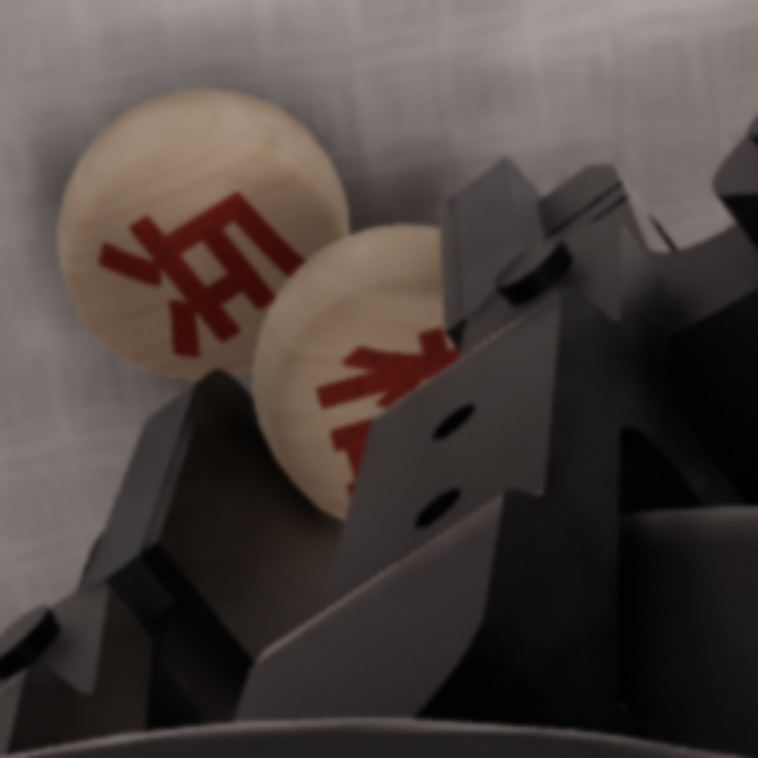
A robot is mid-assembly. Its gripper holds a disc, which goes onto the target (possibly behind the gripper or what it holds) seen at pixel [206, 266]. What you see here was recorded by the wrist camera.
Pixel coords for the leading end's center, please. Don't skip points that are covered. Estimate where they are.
(396, 344)

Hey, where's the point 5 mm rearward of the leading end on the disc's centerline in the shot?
(403, 374)

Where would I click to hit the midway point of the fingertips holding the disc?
(407, 408)

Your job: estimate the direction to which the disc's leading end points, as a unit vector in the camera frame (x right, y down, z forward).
[-0.16, -0.30, 0.94]

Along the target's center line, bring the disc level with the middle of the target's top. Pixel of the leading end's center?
(392, 327)

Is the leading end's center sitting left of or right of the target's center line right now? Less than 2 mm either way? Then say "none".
right

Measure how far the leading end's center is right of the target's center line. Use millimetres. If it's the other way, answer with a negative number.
+14.8

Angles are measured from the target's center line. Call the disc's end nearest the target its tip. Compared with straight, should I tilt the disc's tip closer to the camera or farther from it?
Closer to the camera.

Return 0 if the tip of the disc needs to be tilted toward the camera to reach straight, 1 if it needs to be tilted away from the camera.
0

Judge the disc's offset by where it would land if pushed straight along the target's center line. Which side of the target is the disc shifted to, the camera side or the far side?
The far side, 8.5 mm.

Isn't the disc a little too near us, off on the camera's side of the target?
No
